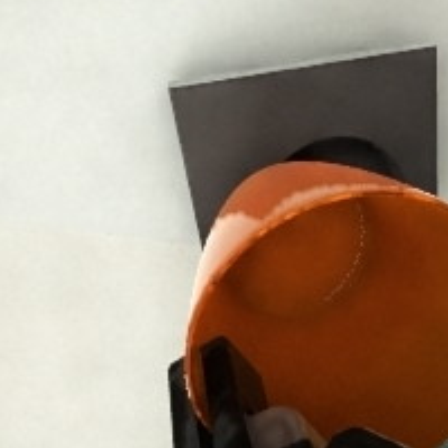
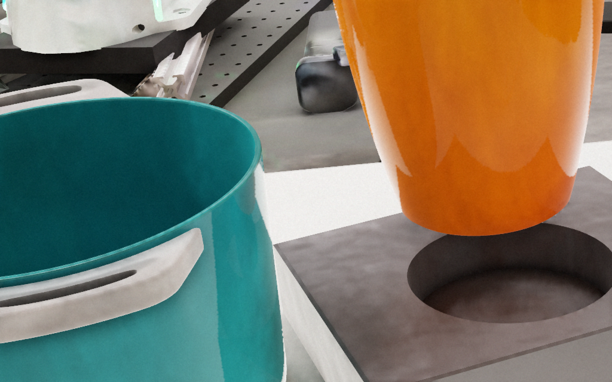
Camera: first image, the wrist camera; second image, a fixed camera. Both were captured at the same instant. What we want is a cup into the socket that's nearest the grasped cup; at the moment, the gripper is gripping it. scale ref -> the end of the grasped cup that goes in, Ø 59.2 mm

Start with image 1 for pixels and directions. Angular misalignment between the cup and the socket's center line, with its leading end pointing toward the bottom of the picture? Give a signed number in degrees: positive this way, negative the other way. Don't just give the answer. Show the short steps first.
Leading end at (289, 233)
50 mm back along its center line: (326, 297)
If it were straight, that would be at (326, 295)
The difference has a component of 2.1 px toward the bottom of the picture
At about 3.29 px/mm, that's 2.1 / 3.29 = 0.6 mm
Its rear end leans asin(0.6 / 50) = 1° that way, so its leading end points toward the top of the picture
=> -1

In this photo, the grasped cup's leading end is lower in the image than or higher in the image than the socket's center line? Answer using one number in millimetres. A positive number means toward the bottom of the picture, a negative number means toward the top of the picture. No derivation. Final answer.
0.6

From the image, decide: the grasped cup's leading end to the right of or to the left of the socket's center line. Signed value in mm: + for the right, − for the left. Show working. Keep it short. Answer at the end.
Leading end at (289, 233), socket at (336, 216)
Gap along the axis ≈ 13.6 mm
Pushed straight in, it lands at (282, 220)
Its miss has a component of 53.7 px to the left
Scale that way ≈ 2.56 px/mm
Offset = 53.7 / 2.56 = 21.0 mm
=> -21.0
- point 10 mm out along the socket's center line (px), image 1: (343, 224)
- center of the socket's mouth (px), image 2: (510, 268)
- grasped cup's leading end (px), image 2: (484, 198)
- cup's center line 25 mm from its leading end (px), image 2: (478, 122)
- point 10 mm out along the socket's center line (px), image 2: (509, 238)
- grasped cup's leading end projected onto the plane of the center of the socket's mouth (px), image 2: (487, 238)

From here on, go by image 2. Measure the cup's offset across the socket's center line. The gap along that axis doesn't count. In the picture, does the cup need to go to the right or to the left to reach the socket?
It needs to go to the right.

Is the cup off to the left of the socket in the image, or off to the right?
It's off to the left.

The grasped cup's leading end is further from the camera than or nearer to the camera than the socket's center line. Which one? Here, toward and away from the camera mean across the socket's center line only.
further

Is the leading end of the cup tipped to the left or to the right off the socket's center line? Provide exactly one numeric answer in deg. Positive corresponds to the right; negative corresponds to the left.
1

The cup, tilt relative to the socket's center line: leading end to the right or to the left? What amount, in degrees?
1° right
